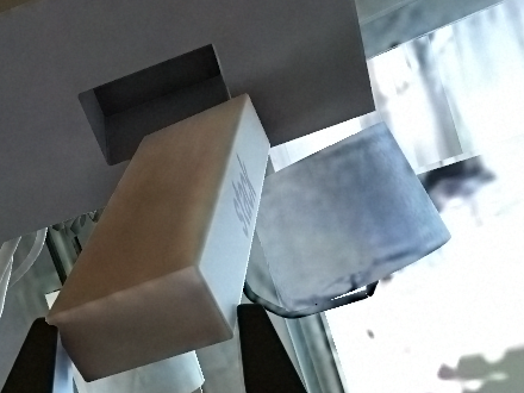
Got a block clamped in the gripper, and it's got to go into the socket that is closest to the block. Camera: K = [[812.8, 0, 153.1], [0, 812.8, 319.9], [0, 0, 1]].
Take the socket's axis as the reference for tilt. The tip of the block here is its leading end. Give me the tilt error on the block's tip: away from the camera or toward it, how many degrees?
Away from the camera, 9°
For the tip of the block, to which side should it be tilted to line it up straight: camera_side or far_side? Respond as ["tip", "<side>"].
["tip", "camera_side"]
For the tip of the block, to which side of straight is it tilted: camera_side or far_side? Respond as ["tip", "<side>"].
["tip", "far_side"]
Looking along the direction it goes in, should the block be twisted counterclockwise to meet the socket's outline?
No.
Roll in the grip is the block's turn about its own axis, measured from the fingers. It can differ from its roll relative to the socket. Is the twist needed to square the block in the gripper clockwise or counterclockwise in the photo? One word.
clockwise
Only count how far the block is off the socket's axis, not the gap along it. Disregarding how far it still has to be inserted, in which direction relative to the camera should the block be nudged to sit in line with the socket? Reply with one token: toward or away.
toward
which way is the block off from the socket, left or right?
right
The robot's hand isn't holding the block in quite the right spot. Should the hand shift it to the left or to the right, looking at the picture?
It should shift it to the left.
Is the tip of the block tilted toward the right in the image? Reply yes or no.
yes
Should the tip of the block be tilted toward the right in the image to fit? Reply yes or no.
no
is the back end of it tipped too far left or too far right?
left
